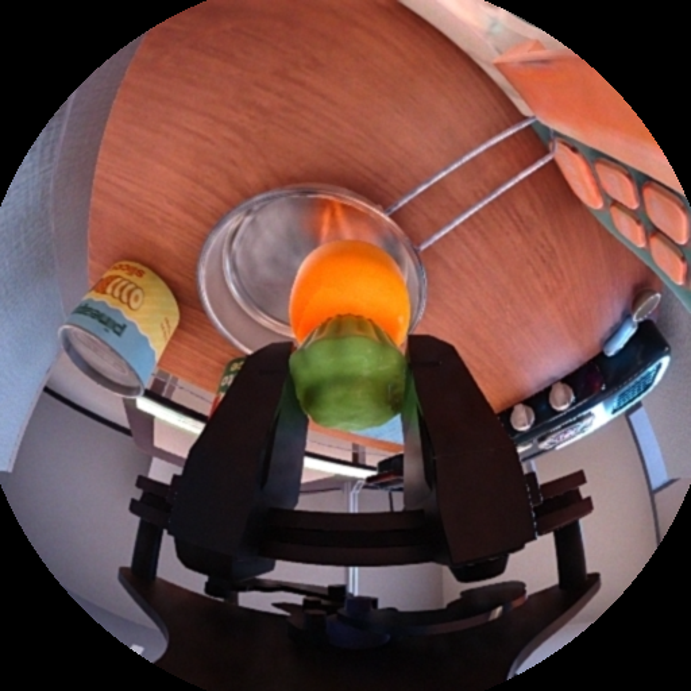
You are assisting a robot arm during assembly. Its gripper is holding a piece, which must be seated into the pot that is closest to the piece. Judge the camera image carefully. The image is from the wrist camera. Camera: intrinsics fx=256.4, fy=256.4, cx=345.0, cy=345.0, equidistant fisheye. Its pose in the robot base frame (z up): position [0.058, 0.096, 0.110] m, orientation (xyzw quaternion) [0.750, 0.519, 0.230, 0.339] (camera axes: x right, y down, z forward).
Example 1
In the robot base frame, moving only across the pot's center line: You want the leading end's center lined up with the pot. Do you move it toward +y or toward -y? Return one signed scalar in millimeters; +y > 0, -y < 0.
-21.4
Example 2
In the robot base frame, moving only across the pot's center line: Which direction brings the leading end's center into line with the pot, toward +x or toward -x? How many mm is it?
6.8 mm +x
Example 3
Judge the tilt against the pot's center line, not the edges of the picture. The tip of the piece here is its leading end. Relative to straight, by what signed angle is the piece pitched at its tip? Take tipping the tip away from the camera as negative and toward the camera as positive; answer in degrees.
-2°
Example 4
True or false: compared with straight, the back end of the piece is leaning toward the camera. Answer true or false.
true
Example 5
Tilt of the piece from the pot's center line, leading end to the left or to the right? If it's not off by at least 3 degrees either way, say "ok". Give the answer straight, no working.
ok
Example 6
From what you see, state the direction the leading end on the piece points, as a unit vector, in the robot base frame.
[0.04, 0.00, -1.00]
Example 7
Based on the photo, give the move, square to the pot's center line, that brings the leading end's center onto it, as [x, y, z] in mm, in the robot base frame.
[6.8, -21.4, 0.0]
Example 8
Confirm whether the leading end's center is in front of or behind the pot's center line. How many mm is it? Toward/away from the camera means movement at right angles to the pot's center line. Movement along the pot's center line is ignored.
16.1 mm in front
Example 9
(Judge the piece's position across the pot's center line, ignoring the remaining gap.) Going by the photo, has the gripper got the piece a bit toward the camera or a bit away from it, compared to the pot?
A bit toward the camera, 16.1 mm.
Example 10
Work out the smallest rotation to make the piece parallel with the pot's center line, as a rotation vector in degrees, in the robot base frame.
[0, 2, 0]
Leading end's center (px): [350, 286]
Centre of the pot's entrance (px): [307, 306]
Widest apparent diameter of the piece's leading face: 106 px
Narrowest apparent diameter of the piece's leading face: 88 px
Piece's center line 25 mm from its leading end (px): [349, 335]
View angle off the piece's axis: 33 degrees
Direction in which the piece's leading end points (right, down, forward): [0.02, -0.72, 0.69]
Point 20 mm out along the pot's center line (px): [300, 342]
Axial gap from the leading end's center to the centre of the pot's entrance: 5.8 mm
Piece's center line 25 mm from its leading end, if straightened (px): [350, 337]
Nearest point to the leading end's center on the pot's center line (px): [305, 316]
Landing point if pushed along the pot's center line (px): [350, 278]
